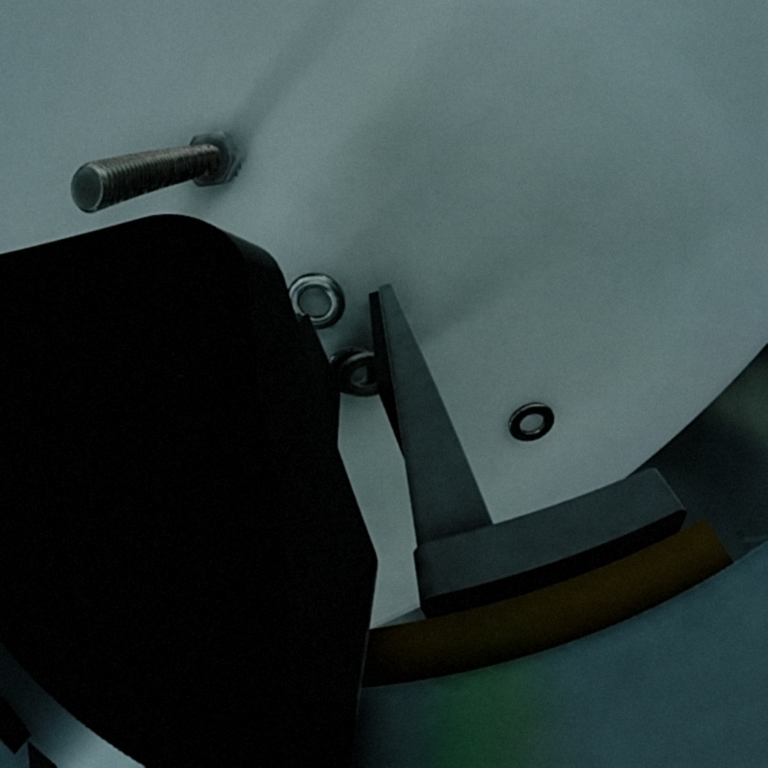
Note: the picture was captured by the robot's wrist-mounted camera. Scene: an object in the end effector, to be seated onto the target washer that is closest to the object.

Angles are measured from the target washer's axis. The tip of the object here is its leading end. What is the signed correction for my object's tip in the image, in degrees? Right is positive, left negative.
11°
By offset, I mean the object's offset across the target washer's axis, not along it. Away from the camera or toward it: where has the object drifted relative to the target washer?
Toward it
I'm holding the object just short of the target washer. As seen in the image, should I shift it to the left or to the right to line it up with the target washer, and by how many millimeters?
To the left, 4.8 mm
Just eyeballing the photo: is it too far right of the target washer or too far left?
It's too far right.
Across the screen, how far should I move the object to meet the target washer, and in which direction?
4.8 mm to the left
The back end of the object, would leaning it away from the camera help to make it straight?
No
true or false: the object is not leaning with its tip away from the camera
true
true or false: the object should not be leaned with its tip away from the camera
false
